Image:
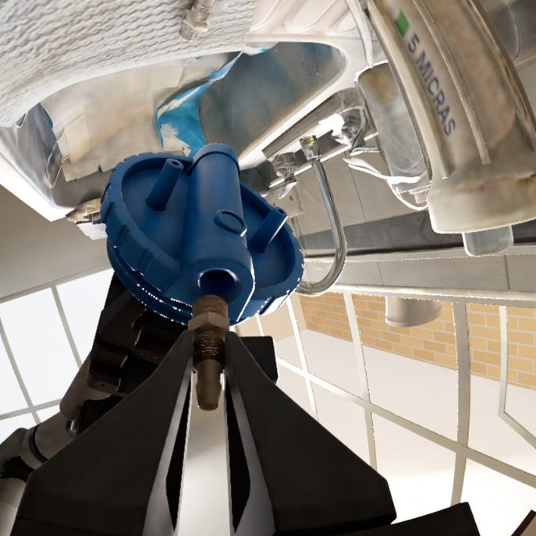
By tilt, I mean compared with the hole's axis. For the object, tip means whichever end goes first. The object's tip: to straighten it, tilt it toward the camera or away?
Toward, by 7°.

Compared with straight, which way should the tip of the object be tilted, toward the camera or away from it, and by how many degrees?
Toward the camera, 7°

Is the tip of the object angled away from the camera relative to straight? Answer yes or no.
yes

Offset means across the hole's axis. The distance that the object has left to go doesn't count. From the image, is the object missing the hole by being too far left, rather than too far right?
Yes

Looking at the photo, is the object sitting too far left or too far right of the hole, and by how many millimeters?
Too far left, 2 mm

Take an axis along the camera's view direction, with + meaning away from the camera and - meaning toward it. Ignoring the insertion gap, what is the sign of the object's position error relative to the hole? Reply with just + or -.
+

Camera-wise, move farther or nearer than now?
Nearer
